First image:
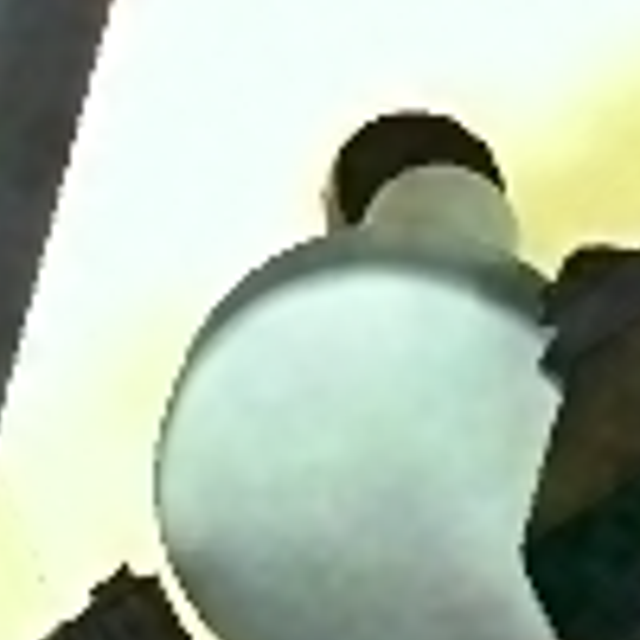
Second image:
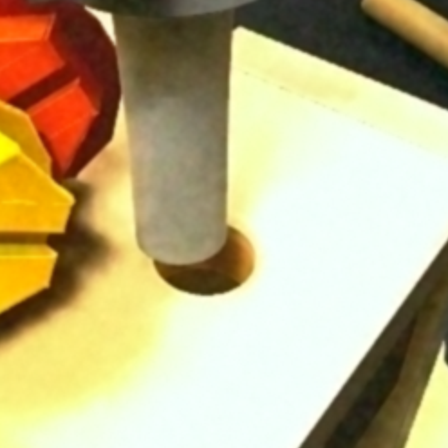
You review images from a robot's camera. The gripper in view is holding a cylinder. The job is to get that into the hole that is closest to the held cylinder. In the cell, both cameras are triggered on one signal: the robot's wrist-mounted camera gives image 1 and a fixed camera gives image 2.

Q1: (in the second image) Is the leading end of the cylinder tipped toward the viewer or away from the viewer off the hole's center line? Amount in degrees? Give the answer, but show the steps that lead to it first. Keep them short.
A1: Leading end at (181, 236)
30 mm back along its center line: (174, 64)
If it were straight, that would be at (187, 78)
The difference has a component of 15.1 px away from the viewer
At about 4.53 px/mm, that's 15.1 / 4.53 = 3.3 mm
Its rear end leans asin(3.3 / 30) = 6° that way, so its leading end points toward the viewer
Answer: Toward, 6 degrees

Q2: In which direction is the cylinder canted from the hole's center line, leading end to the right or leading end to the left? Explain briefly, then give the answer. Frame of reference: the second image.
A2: Leading end at (181, 236)
30 mm back along its center line: (174, 64)
If it were straight, that would be at (187, 78)
The difference has a component of 13.9 px to the left
At about 7.43 px/mm, that's 13.9 / 7.43 = 1.9 mm
Its rear end leans asin(1.9 / 30) = 4° that way, so its leading end points to the right
Answer: Right

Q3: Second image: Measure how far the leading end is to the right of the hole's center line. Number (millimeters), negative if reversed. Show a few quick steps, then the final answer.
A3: Leading end at (181, 236), hole at (204, 256)
Gap along the axis ≈ 3.4 mm
Pushed straight in, it lands at (180, 251)
Its miss has a component of 23.9 px to the left
Scale that way ≈ 6.37 px/mm
Offset = 23.9 / 6.37 = 3.8 mm
Answer: -3.8

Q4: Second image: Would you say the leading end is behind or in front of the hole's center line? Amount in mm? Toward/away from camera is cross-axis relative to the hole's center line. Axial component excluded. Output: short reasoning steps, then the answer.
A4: Leading end at (181, 236), hole at (204, 256)
Gap along the axis ≈ 3.4 mm
Pushed straight in, it lands at (180, 251)
Its miss has a component of 3.1 px away from the viewer
Scale that way ≈ 4.64 px/mm
Offset = 3.1 / 4.64 = 0.7 mm
Answer: Behind, 0.7 mm
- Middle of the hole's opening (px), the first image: (414, 202)
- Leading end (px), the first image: (442, 241)
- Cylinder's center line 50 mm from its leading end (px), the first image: (394, 475)
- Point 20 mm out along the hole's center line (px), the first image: (399, 247)
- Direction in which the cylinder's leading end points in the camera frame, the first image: [0.13, -0.16, 0.98]
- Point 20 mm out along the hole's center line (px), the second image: (210, 159)
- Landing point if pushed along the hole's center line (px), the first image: (444, 233)

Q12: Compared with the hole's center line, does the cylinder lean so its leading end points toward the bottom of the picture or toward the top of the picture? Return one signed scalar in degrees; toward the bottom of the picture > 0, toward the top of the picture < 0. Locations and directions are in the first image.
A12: -7

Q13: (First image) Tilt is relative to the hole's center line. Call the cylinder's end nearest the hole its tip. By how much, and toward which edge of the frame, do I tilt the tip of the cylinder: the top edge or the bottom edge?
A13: 7° toward the bottom edge
